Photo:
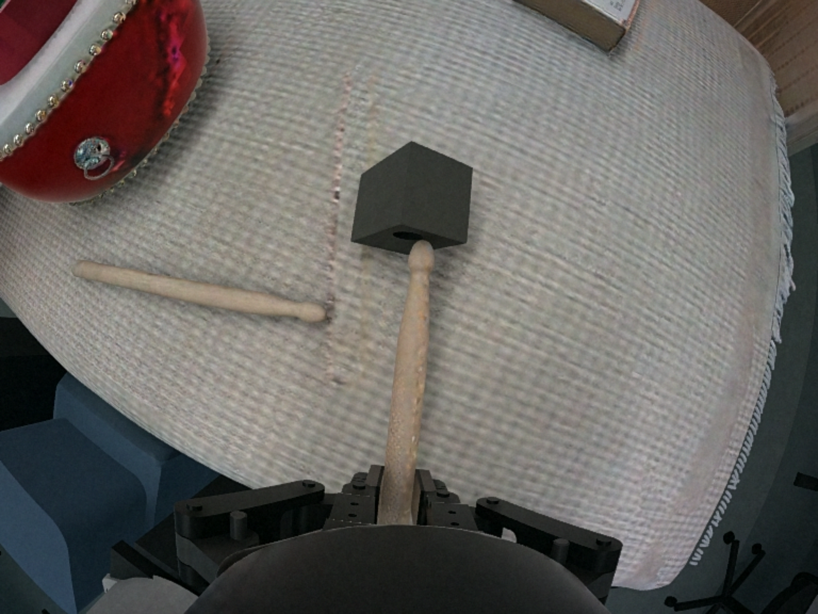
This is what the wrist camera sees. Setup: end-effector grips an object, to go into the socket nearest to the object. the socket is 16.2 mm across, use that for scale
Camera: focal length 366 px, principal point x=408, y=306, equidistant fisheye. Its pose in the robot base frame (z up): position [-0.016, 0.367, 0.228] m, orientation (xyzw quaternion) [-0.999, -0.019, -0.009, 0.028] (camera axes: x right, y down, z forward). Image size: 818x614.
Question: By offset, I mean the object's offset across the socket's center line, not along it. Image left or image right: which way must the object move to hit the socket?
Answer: Image left
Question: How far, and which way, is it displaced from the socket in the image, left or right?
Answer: 8 mm right
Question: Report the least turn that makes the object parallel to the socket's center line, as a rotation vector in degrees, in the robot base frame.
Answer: [7, -1, -1]
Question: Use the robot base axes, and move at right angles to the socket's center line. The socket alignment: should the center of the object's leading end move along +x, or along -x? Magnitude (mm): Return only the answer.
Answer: -x, 8 mm
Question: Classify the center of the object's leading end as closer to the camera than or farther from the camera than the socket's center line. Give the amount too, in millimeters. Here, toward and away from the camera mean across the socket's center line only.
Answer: Can't tell exactly from this view: somewhere between 3 mm closer and 7 mm farther. A closer look or another angle would help.
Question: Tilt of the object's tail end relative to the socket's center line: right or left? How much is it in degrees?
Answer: right, 1 degree
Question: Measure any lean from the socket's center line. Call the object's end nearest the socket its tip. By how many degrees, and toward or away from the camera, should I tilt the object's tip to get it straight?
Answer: 7 degrees, toward the camera.
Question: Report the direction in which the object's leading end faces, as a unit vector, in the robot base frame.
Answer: [0.07, 0.99, -0.12]
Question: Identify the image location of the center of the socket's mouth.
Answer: x=408, y=236
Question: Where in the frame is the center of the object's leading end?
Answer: x=423, y=241
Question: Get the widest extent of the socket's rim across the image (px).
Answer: 31 px
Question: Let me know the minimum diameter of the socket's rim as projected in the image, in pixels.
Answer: 8 px
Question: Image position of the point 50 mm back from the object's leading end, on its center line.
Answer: x=413, y=336
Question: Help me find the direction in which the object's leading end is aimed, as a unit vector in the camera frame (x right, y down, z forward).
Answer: [0.10, -0.98, 0.18]
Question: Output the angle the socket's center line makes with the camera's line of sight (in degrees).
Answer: 76 degrees
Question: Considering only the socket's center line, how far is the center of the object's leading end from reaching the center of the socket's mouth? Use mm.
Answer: 1 mm
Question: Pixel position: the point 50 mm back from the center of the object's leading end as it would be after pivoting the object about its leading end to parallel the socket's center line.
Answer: x=412, y=337
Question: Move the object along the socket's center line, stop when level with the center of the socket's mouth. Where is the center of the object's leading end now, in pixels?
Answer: x=423, y=238
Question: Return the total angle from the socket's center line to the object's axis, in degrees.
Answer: 7 degrees
